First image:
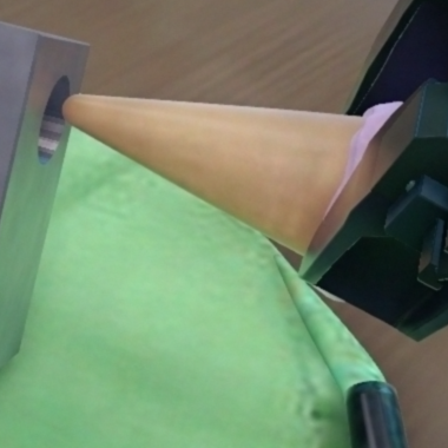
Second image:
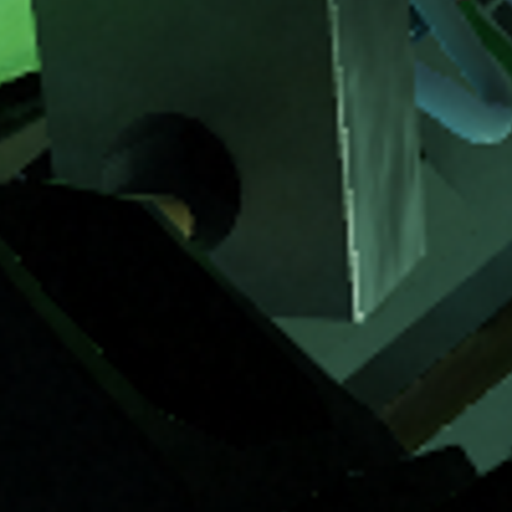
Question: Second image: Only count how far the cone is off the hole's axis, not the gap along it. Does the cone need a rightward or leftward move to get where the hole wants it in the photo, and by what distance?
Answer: Leftward, 1.7 mm
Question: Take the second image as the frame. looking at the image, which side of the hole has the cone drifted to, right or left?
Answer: right
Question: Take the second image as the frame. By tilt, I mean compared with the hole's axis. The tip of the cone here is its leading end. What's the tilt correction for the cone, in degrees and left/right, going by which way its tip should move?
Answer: 2° left
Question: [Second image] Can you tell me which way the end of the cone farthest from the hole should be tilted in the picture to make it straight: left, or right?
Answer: Right
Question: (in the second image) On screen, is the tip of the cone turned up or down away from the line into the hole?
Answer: down
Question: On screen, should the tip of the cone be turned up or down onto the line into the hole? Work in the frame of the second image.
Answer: up
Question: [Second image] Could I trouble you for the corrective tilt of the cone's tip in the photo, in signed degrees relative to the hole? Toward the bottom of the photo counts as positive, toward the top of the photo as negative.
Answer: -2°
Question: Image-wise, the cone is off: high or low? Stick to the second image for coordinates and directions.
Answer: Low
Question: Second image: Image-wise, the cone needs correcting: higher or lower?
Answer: Higher
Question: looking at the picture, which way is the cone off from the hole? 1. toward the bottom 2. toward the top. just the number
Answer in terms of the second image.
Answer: 1
